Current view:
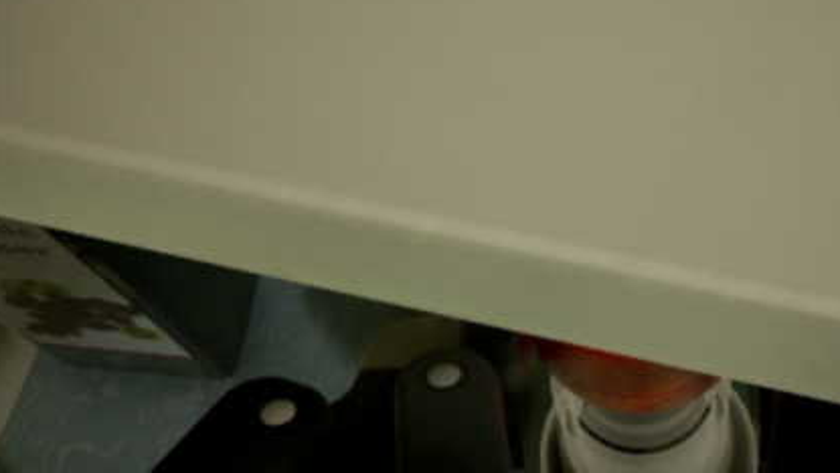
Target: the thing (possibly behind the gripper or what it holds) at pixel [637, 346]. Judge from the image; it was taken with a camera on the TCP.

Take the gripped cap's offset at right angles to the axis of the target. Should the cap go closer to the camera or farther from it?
Farther
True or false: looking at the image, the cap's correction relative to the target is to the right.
False
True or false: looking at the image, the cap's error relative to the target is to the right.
True
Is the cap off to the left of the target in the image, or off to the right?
It's off to the right.
